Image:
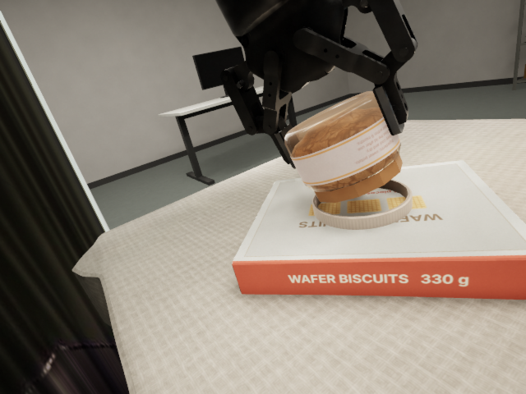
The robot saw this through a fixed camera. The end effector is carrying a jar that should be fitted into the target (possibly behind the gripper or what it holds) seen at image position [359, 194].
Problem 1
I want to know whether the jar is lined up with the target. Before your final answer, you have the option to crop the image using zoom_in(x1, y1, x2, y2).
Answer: zoom_in(250, 70, 460, 280)
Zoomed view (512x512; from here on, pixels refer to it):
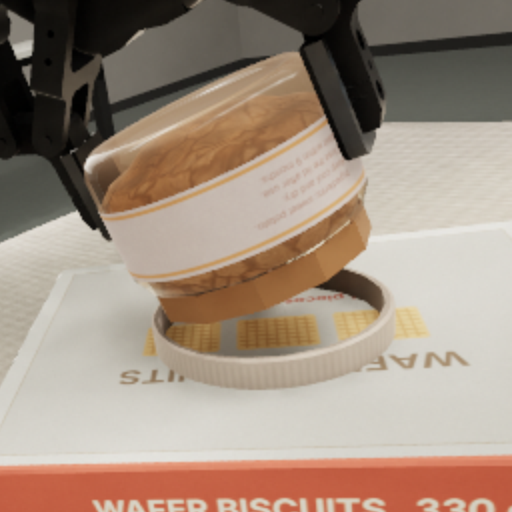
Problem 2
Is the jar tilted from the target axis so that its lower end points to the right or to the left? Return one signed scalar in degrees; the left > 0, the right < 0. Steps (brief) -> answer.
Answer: Lower end at x=260, y=268
50 mm back along its center line: x=204, y=140
If it were straight, that would be at x=245, y=128
The difference has a component of 42.6 px to the left
At about 3.13 px/mm, that's 42.6 / 3.13 = 13.6 mm
Its tail end leans asin(13.6 / 50) = 16° that way, so its lower end points to the right
=> -16
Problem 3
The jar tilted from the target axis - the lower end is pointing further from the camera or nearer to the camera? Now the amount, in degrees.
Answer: 3 degrees nearer
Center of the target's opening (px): x=266, y=305
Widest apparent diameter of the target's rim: 226 px
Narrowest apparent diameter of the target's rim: 92 px
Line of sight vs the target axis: 65 degrees
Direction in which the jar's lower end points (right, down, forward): [0.46, 0.85, 0.24]
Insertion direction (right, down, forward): [0.22, 0.90, 0.38]
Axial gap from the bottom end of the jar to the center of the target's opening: 14.0 mm
